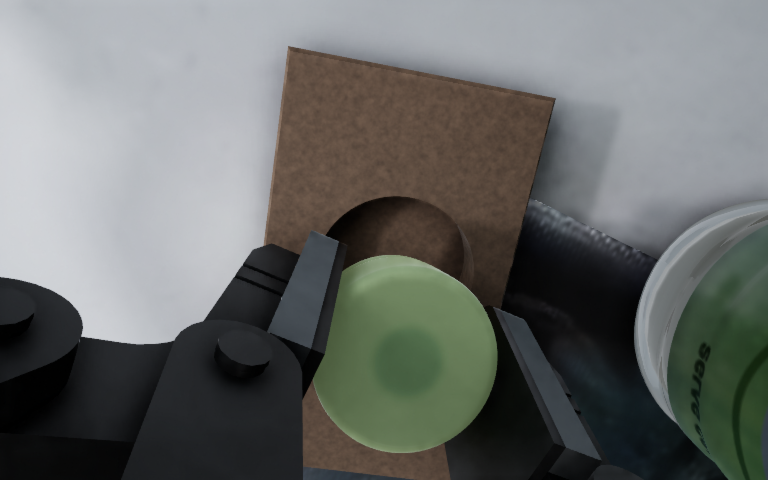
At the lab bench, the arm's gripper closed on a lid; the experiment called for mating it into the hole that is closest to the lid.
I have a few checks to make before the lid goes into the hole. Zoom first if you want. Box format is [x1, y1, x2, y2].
[220, 150, 540, 470]
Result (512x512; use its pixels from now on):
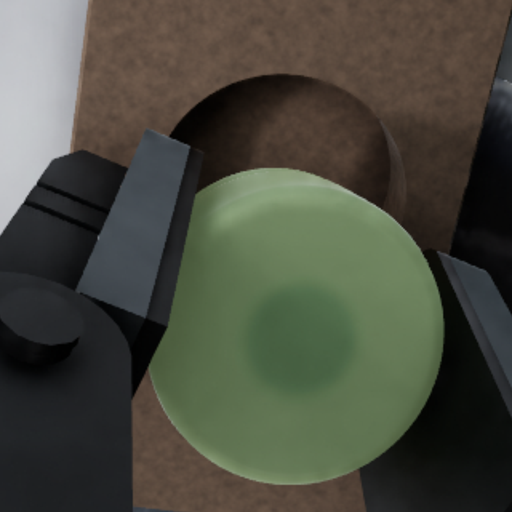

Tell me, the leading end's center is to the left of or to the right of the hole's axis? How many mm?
2.8 mm left

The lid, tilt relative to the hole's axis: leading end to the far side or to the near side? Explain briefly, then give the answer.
If it were straight, the lid would be seen about 27° from end-on
It's seen about 16° from end-on
Its rear end leans 27 - 16 = 11° to the near side, so its leading end points to the far side
Answer: Far side

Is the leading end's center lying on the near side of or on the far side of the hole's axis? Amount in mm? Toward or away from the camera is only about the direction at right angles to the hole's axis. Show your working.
Leading end at x=272, y=295, hole at x=279, y=199
Gap along the axis ≈ 19.0 mm
Pushed straight in, it lands at x=263, y=231
Its miss has a component of 29.3 px to the far side
Scale that way ≈ 6.9 px/mm
Offset = 29.3 / 6.9 = 4.2 mm
Answer: 4.2 mm to the far side

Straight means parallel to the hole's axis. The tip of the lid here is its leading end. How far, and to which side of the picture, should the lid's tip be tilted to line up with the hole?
7° to the right

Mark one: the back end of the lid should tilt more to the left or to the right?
left

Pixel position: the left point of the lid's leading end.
x=145, y=320

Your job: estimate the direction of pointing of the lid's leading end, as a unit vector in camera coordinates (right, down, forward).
[-0.14, -0.05, 0.99]

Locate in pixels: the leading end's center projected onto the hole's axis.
x=291, y=257

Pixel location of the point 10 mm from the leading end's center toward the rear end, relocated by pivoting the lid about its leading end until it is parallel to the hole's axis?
x=278, y=339
